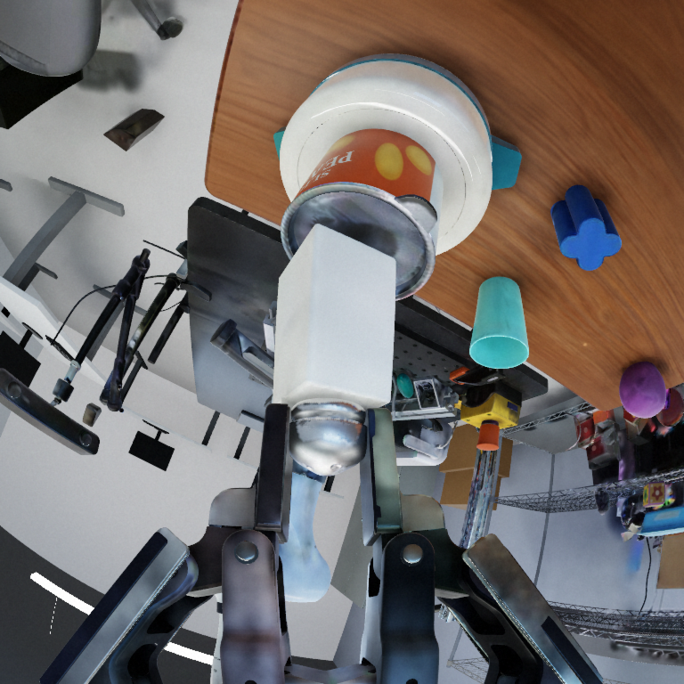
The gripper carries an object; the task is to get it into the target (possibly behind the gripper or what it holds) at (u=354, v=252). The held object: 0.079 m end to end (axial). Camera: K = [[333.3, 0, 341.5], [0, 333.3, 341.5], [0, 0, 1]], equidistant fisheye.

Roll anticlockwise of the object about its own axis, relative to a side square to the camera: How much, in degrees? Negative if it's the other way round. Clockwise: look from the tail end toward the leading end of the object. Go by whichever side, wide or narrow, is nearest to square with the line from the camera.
-28
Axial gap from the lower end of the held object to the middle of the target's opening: 7 mm
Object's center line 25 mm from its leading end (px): (333, 318)
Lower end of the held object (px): (335, 267)
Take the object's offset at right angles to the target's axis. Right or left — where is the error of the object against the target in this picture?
Left
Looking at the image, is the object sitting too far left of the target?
Yes
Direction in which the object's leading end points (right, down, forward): [0.02, -0.86, 0.51]
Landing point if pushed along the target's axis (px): (340, 255)
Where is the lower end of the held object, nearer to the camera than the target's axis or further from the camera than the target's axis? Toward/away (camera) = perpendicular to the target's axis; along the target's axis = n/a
Further
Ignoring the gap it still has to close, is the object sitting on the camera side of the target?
No
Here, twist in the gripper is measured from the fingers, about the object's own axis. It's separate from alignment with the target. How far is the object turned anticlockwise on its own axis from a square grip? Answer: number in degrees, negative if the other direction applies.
-25
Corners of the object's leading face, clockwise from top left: (315, 220), (397, 258), (350, 303), (278, 277)
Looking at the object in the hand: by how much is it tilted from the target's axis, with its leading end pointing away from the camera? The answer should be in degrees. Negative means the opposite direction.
+4
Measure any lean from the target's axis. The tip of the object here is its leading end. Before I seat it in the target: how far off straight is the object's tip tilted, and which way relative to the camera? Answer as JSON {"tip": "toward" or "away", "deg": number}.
{"tip": "away", "deg": 4}
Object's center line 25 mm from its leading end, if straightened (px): (315, 316)
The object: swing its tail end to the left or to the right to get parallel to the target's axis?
Left
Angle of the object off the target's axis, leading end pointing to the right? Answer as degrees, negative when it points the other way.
-14
